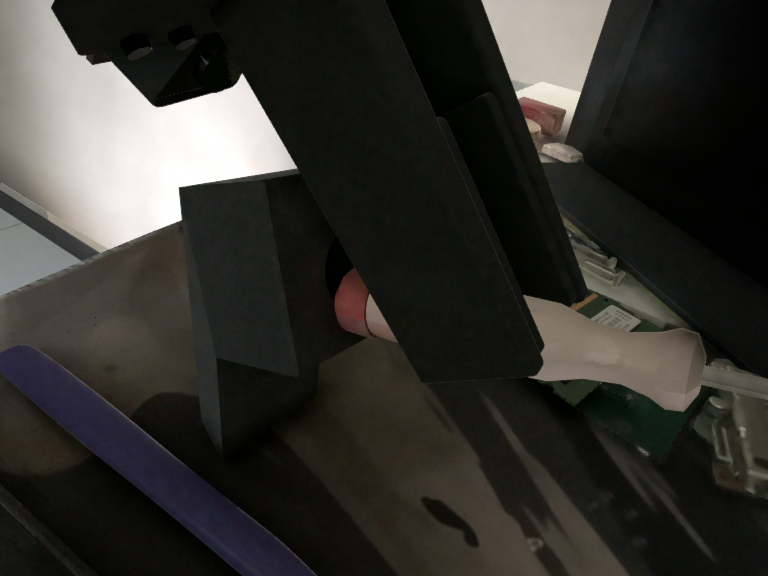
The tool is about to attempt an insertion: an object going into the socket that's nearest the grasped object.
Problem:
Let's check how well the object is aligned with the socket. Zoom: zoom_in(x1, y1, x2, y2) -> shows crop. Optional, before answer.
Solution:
zoom_in(260, 120, 660, 520)
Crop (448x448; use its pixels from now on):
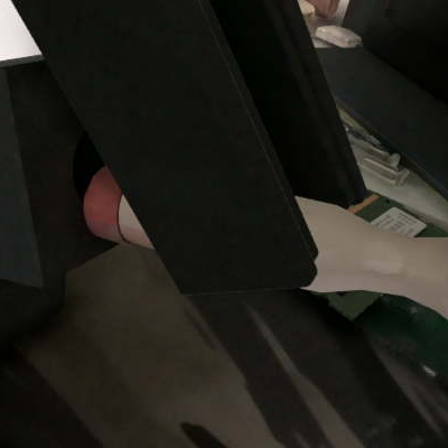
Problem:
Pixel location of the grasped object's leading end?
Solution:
(102, 199)
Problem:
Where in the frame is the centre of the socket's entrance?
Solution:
(107, 167)
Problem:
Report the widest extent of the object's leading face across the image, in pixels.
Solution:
74 px
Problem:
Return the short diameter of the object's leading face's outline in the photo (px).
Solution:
44 px
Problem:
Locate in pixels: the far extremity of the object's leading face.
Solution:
(123, 200)
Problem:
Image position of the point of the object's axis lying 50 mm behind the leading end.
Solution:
(358, 255)
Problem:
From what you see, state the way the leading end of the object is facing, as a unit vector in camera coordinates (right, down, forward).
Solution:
[-0.82, -0.16, 0.55]
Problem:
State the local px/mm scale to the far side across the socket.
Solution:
3.3
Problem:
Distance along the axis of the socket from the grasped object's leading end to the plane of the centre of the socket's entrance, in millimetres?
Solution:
0.7 mm
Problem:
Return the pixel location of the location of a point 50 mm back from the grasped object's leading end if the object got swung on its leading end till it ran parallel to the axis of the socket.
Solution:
(354, 225)
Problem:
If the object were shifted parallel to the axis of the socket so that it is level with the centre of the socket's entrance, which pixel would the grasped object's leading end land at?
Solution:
(100, 199)
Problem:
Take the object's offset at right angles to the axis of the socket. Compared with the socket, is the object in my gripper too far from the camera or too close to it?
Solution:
It's too close to the camera.
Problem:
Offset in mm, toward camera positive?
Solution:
1.3 mm
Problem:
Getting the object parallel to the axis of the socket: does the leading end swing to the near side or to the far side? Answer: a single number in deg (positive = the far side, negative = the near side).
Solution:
4.6
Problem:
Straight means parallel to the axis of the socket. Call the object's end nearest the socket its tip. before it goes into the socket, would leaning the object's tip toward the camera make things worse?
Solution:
yes
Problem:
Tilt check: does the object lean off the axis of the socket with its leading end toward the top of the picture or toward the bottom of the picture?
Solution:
up
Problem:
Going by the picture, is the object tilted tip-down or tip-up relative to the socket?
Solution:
tip-up
